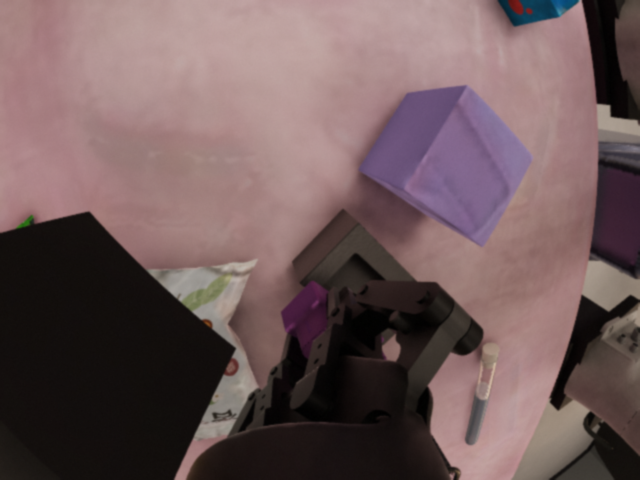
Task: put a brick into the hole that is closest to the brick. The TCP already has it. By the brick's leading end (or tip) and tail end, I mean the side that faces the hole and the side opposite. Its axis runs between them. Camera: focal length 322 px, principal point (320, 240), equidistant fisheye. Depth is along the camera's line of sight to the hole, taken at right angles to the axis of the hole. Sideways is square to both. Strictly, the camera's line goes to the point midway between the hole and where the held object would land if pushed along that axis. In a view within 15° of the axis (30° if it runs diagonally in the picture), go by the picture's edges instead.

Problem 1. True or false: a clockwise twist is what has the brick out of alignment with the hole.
False
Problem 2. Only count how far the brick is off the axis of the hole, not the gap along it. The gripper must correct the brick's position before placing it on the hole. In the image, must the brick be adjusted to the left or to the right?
To the right
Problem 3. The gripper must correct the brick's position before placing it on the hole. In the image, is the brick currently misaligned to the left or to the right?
To the left
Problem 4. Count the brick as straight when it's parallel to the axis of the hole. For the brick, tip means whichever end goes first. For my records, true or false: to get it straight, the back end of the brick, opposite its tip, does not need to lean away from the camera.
True
